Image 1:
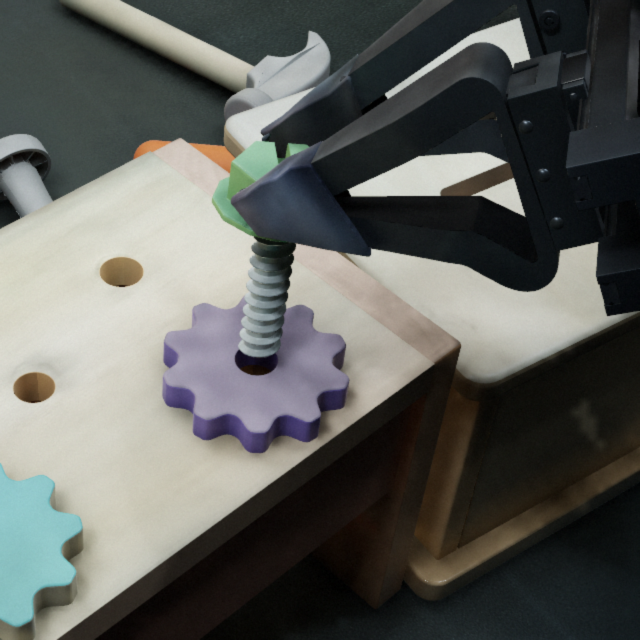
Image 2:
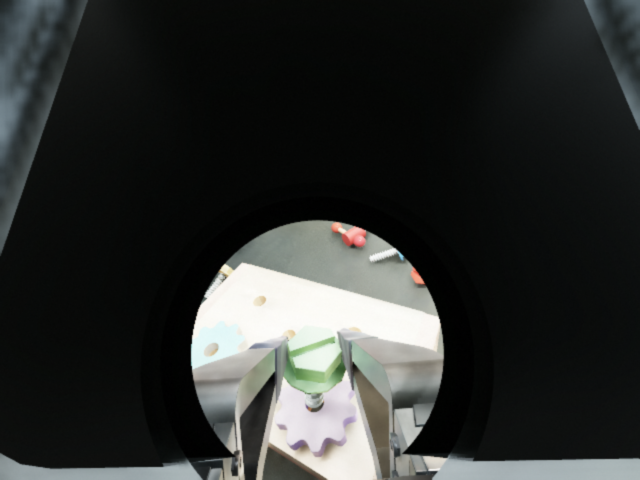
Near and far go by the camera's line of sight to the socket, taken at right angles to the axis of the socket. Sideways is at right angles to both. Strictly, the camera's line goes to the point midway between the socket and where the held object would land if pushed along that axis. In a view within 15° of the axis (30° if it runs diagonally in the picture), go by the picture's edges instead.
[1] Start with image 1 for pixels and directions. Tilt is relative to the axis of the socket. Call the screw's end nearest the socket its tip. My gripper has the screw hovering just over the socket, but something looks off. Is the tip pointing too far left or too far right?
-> Too far left.
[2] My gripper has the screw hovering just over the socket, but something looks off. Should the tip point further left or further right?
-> Further right.
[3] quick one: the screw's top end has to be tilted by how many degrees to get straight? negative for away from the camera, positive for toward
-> +11°
